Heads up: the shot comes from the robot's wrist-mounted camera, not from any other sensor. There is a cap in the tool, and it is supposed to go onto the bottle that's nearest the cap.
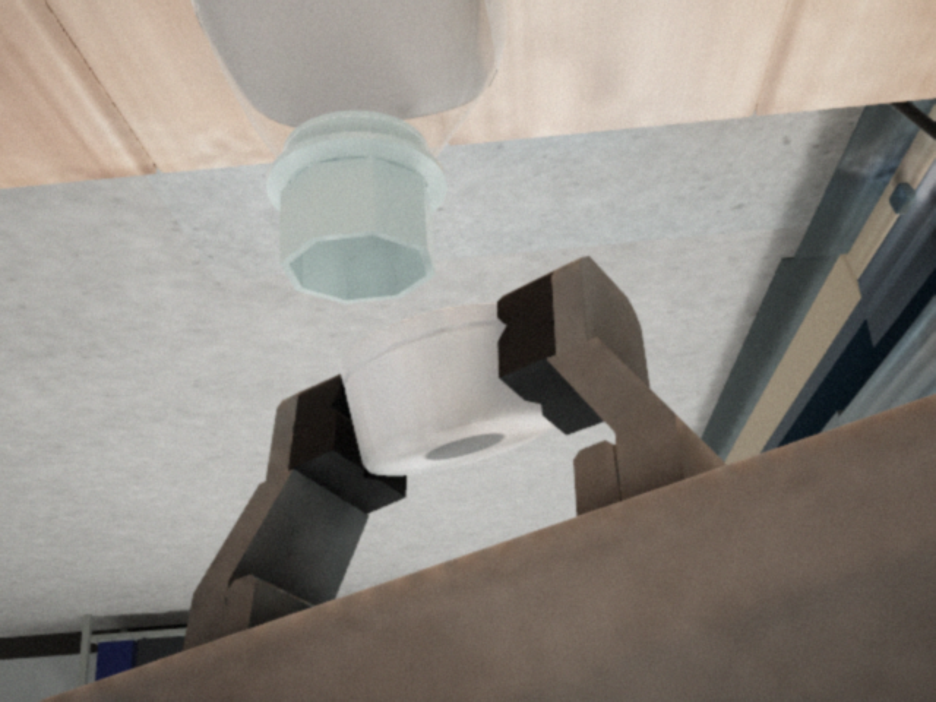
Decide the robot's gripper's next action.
Tilt the cap's back end 11.7° left and 5.3° closer to the camera, pivoting on its leading end. Shift the cap 12 mm left and 4 mm farther from the camera. Then slide it straight on.
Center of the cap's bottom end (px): (436, 343)
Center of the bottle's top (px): (359, 270)
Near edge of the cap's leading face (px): (441, 307)
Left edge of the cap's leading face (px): (339, 366)
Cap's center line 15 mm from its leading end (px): (460, 432)
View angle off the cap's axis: 72.4°
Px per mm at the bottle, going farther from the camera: 2.8
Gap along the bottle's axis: 15 mm
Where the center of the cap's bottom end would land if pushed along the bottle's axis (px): (432, 257)
